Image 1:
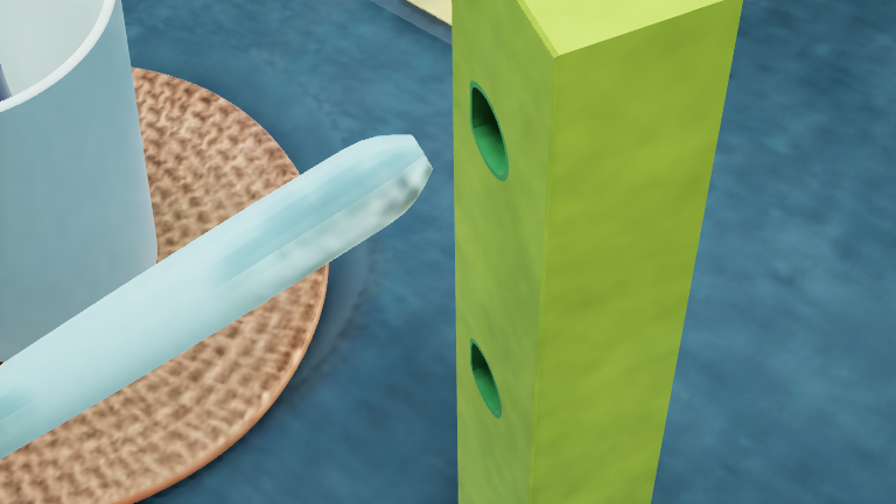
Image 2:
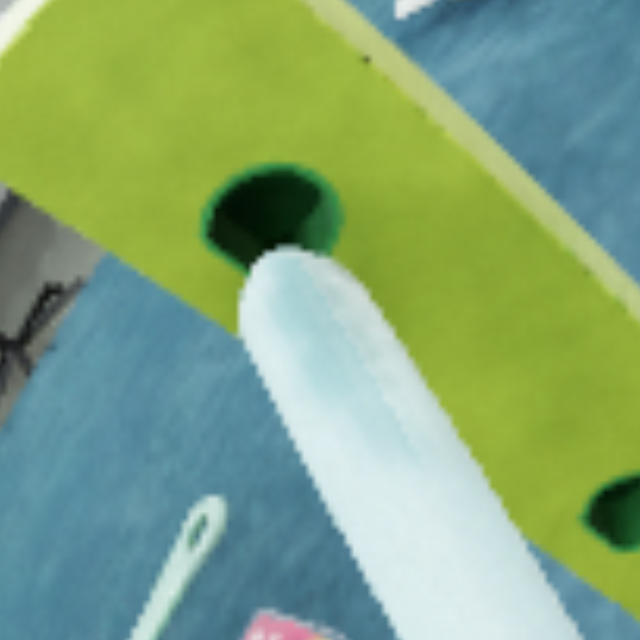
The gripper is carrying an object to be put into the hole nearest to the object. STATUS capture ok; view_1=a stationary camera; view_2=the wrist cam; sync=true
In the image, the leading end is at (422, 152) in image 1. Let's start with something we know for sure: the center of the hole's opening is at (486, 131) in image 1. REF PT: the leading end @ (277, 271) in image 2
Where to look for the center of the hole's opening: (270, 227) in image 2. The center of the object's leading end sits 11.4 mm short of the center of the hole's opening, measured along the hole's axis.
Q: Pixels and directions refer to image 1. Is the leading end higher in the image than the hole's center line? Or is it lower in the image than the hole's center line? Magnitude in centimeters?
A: 0.01 cm higher
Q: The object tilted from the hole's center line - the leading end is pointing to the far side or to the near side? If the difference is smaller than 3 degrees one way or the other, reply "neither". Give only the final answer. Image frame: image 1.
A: near side
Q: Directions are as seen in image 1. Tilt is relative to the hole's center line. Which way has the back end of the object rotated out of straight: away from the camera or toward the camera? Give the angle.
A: Away from the camera, 15°
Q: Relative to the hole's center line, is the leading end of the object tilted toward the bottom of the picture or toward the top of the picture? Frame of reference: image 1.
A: up
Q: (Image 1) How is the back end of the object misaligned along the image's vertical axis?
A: Tilted down
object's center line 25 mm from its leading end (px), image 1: (293, 231)
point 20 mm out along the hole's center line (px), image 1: (374, 169)
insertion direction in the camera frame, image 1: [0.92, -0.33, 0.23]
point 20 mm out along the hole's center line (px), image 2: (284, 304)
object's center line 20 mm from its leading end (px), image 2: (341, 385)
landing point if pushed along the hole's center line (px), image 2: (270, 230)
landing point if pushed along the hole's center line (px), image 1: (485, 130)
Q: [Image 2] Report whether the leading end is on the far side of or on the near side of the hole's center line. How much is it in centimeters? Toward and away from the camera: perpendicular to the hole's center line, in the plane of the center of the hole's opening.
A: 0.04 cm to the far side
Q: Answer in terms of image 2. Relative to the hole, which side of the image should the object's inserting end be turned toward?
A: Right
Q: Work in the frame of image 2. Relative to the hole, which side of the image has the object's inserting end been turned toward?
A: Left
